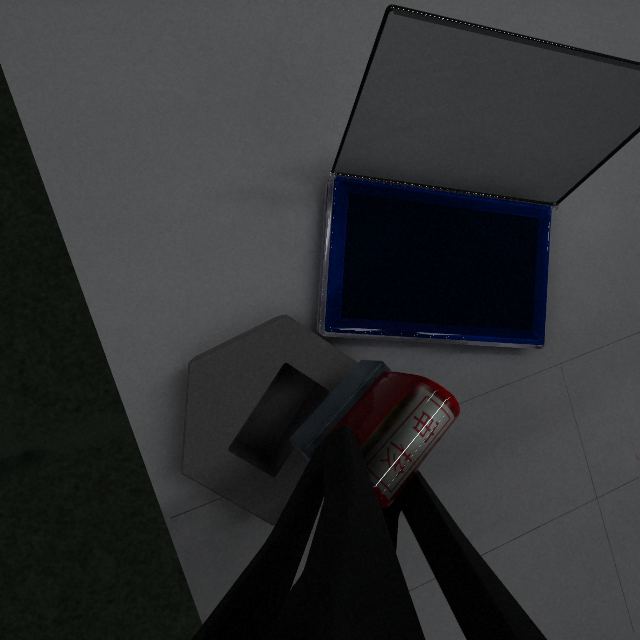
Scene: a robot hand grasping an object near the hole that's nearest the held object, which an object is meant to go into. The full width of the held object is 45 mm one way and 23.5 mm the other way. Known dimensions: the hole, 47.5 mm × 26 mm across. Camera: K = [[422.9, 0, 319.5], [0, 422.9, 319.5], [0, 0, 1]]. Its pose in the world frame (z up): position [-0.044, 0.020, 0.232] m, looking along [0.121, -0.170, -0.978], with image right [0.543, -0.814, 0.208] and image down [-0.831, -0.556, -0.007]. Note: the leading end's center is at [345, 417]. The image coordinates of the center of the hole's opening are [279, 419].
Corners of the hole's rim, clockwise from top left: [285, 361], [330, 391], [274, 478], [227, 450]
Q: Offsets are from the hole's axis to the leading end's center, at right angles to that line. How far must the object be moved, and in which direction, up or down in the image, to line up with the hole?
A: 6 mm down
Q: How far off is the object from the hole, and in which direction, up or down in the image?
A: 6 mm up
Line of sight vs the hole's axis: 14 degrees
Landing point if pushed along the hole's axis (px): [328, 404]
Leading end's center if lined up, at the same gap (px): [288, 436]
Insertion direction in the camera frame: [-0.21, 0.01, 0.98]
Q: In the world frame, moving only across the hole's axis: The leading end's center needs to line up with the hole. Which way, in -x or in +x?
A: -x
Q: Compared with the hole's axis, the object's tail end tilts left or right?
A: Right
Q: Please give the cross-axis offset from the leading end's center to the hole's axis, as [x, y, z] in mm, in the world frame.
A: [-18.2, 15.9, 0.0]
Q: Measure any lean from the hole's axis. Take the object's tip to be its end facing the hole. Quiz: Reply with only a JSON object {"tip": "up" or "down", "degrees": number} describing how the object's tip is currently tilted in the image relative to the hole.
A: {"tip": "down", "degrees": 3}
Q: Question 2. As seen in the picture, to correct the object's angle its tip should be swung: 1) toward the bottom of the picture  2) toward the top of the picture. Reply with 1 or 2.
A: 2
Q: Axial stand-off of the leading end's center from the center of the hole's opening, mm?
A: Hard to tell when looking along the axis: about 22 to 44 mm. A side view would settle it.
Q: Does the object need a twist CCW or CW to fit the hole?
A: It needs a 13° twist CCW.
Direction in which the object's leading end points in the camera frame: [-0.33, 0.07, 0.94]
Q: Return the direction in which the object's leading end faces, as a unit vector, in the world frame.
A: [-0.12, 0.07, -0.99]
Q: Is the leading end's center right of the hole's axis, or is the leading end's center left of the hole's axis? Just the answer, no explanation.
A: Right
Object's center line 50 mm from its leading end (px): [410, 443]
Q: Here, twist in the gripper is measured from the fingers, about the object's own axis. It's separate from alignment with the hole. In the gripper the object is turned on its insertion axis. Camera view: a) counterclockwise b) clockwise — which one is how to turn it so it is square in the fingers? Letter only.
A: a
